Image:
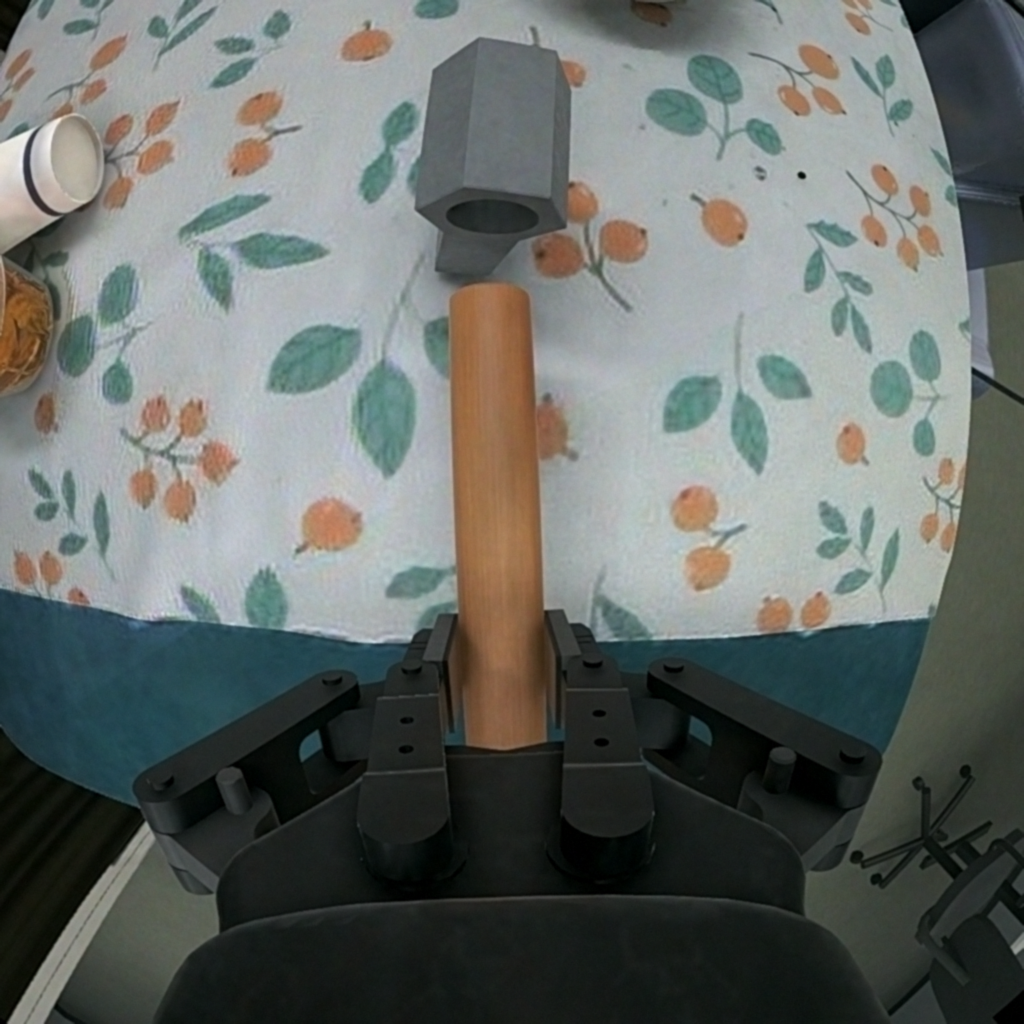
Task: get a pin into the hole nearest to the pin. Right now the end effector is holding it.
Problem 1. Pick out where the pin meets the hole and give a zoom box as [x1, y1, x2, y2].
[200, 90, 650, 540]
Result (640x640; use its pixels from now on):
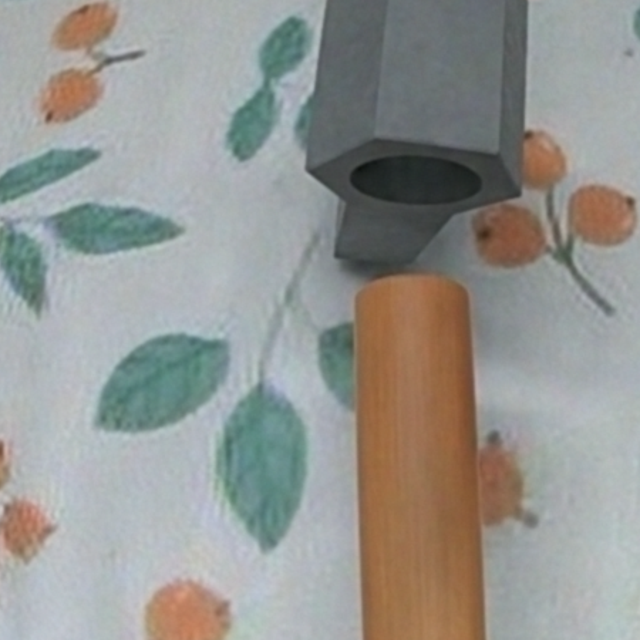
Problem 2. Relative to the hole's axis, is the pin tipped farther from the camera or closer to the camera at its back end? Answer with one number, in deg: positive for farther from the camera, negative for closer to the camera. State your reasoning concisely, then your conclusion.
If it were straight, the pin would be seen about 77° from end-on
It's seen about 69° from end-on
Its back end leans 77 - 69 = 8° closer to the camera, so its leading end points farther from the camera
Final answer: -8
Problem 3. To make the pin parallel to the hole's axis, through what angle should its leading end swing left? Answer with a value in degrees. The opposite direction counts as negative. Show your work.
Leading end at (411, 294)
50 mm back along its center line: (419, 521)
If it were straight, that would be at (399, 520)
The difference has a component of 19.3 px right
At about 4.69 px/mm, that's 19.3 / 4.69 = 4.1 mm
Its back end leans asin(4.1 / 50) = 5° that way, so its leading end points left
Final answer: -5
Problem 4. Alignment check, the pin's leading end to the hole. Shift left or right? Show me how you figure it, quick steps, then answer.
Leading end at (411, 294), hole at (415, 182)
Gap along the axis ≈ 22.3 mm
Pushed straight in, it lands at (418, 201)
Its miss has a component of 3.5 px right
Scale that way ≈ 4.68 px/mm
Offset = 3.5 / 4.68 = 0.7 mm
Final answer: left
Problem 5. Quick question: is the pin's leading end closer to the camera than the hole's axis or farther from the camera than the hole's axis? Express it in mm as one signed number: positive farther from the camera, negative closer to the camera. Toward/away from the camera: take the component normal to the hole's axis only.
11.7
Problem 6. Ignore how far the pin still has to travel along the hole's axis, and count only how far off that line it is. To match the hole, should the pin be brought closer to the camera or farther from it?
Closer
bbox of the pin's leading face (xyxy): [354, 272, 470, 314]
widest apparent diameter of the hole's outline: 134 px
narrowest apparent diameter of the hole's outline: 49 px
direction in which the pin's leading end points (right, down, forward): [-0.04, -1.00, -0.05]
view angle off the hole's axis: 68 deg
